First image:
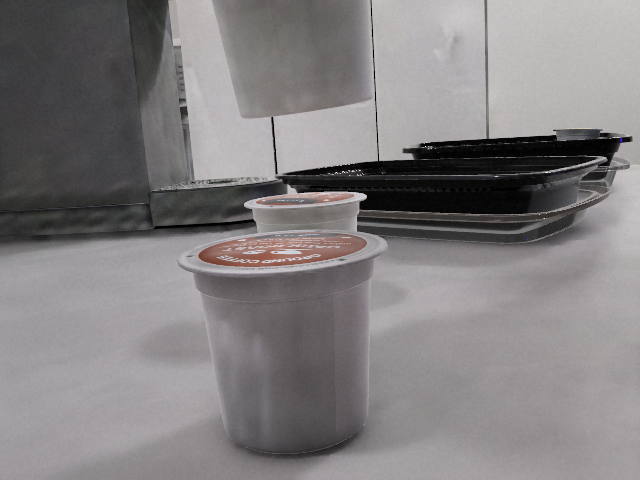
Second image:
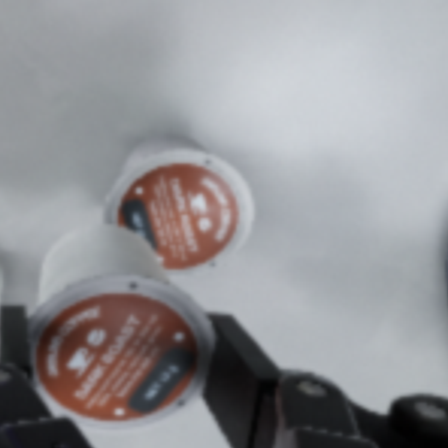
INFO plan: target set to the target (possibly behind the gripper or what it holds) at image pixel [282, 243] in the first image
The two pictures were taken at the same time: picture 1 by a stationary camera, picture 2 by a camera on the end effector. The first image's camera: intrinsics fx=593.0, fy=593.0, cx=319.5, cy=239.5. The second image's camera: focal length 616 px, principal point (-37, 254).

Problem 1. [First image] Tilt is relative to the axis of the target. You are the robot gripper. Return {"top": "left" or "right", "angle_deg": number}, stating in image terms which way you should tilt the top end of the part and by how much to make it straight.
{"top": "right", "angle_deg": 5}
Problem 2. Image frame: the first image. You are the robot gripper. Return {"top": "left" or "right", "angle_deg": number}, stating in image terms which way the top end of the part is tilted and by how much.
{"top": "left", "angle_deg": 5}
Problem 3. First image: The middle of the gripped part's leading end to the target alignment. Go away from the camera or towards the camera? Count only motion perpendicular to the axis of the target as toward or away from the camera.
Towards
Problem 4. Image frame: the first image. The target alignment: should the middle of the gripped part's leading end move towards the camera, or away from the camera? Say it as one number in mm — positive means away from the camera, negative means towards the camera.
-25.0
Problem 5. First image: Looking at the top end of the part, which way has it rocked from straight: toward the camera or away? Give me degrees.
Toward the camera, 4°
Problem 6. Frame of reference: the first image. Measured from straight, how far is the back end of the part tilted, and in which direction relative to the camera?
4°, toward the camera
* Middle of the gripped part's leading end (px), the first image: (307, 108)
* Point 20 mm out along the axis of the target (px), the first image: (276, 161)
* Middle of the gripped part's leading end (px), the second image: (99, 274)
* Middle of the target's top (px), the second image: (176, 219)
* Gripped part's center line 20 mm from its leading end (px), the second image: (105, 308)
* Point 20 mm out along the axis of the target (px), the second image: (182, 243)
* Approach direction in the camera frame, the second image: [0.22, -0.44, 0.87]
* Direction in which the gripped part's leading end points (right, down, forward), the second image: [0.10, -0.46, 0.88]
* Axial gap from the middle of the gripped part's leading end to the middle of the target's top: 32.6 mm
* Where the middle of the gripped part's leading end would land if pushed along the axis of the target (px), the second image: (101, 233)
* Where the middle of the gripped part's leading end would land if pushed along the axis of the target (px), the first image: (315, 225)
